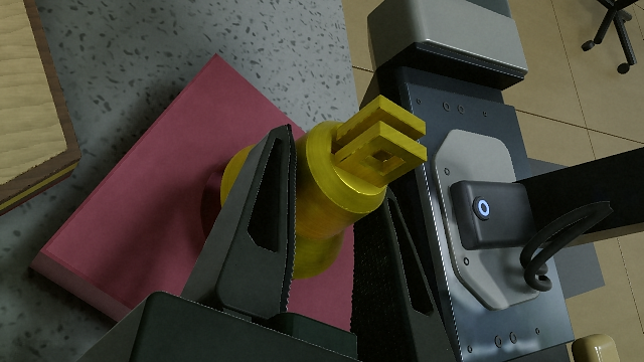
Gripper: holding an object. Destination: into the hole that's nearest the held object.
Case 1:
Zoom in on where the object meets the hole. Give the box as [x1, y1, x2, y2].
[110, 52, 420, 362]
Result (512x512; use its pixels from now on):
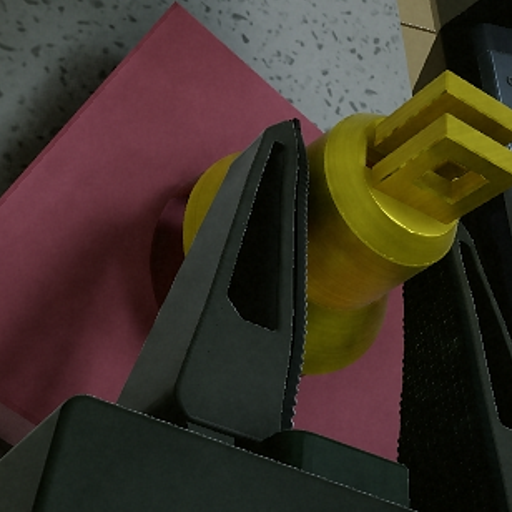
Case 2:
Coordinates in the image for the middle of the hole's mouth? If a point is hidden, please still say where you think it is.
(259, 271)
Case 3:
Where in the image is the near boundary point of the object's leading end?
(198, 298)
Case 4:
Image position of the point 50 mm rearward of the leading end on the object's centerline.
(444, 152)
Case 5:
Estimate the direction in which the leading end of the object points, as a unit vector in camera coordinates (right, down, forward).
[-0.59, 0.41, 0.70]
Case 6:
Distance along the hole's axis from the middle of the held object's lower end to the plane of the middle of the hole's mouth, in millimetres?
17.2 mm
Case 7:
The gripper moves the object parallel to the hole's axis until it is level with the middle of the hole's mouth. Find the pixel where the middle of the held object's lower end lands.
(256, 273)
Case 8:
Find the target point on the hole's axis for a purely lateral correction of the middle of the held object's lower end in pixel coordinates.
(296, 254)
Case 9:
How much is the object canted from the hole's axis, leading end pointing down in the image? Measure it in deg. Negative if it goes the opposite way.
6
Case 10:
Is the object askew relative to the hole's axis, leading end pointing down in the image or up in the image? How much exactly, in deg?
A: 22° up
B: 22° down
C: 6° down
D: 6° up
C
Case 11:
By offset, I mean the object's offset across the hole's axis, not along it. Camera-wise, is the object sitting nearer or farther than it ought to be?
nearer
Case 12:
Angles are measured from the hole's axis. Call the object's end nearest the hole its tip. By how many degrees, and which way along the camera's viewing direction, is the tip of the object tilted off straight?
6° toward the camera
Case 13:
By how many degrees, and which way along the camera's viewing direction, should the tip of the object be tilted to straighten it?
6° away from the camera
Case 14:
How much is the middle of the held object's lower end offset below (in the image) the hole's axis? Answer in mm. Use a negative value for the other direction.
0.2
